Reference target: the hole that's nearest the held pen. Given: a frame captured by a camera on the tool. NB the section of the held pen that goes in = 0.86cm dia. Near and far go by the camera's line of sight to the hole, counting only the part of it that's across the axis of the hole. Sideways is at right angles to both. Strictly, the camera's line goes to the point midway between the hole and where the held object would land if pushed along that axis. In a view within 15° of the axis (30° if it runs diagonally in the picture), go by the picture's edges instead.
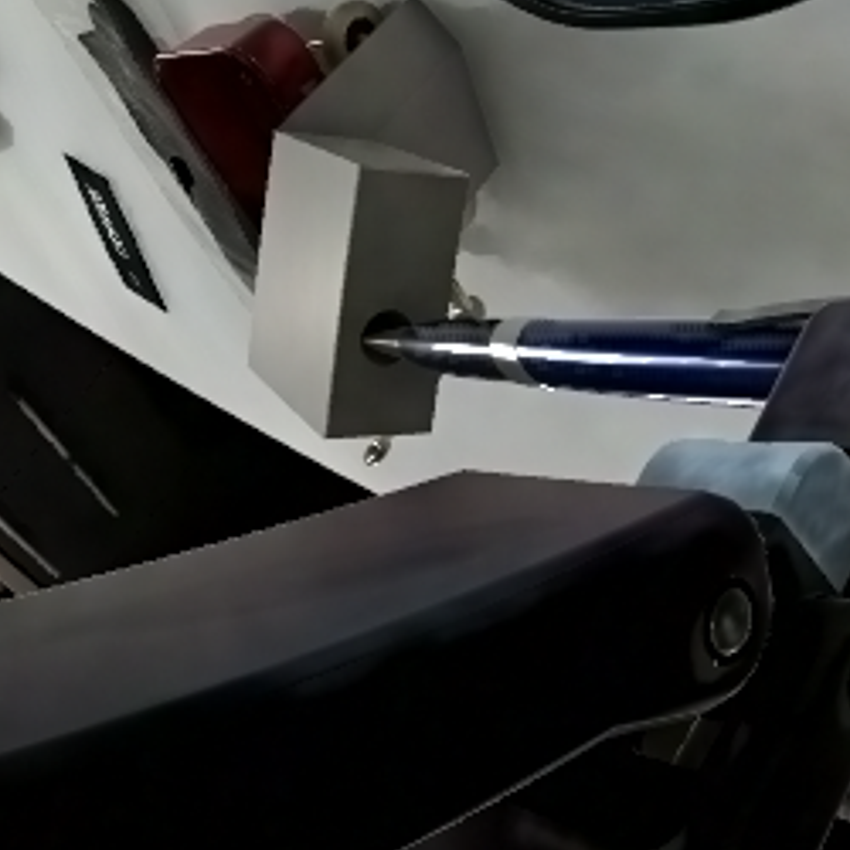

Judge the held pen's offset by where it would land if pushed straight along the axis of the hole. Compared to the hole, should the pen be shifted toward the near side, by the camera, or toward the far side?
Toward the far side, 5 mm.

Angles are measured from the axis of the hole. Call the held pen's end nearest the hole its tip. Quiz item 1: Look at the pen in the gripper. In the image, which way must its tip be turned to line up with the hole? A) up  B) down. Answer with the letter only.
A

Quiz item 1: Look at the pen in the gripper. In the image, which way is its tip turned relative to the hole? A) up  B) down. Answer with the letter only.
B

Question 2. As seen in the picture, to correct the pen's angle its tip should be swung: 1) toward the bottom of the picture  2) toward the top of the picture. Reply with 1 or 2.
2
